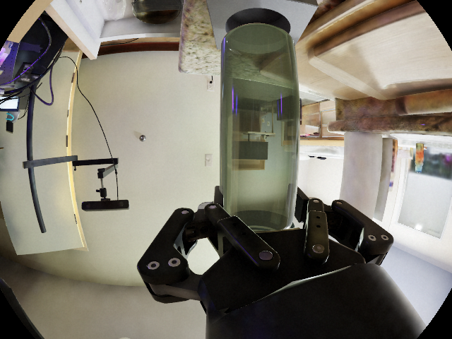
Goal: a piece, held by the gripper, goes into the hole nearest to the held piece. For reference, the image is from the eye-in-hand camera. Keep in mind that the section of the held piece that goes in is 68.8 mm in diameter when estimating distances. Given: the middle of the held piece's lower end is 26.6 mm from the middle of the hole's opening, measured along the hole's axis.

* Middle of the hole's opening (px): (257,28)
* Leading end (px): (257,40)
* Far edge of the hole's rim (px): (258,45)
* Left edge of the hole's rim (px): (225,30)
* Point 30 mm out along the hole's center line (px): (259,50)
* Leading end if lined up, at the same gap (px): (259,47)
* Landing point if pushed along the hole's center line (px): (256,21)

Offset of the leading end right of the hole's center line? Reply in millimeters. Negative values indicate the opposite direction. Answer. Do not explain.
-1.1

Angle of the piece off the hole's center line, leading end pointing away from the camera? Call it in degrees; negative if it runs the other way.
-1

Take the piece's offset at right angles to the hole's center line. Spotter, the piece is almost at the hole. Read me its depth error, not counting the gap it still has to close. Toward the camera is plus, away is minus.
+13.6 mm
